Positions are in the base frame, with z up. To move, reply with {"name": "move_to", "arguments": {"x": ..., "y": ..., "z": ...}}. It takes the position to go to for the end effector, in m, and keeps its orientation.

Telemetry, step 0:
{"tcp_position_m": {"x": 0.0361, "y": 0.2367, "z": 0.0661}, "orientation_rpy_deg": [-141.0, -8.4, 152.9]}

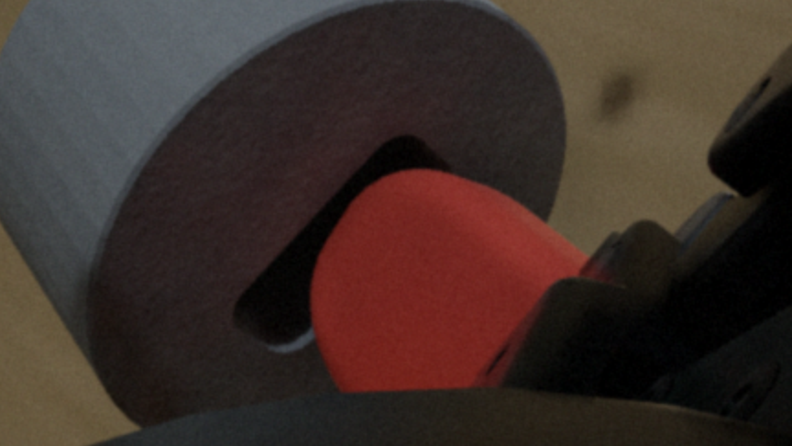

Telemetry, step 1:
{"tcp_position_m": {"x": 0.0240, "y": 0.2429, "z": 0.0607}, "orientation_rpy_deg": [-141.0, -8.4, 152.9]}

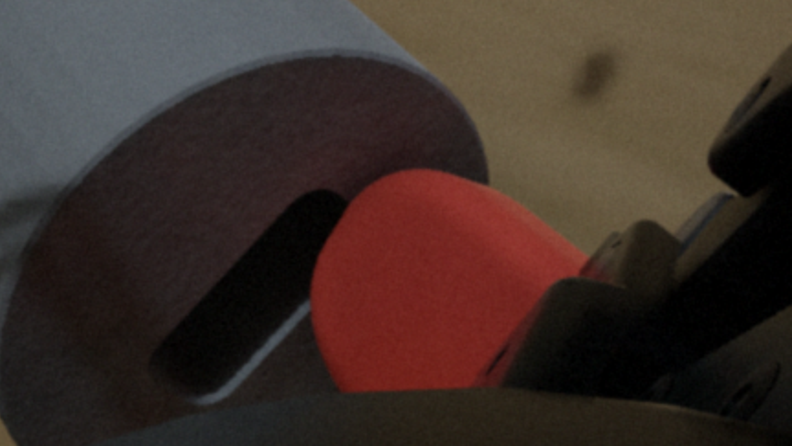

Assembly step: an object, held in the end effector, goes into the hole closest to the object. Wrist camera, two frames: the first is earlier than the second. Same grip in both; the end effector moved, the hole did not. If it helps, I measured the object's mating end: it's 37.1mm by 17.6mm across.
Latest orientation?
[-141.0, -8.4, 152.9]
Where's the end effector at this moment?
{"x": 0.0240, "y": 0.2429, "z": 0.0607}
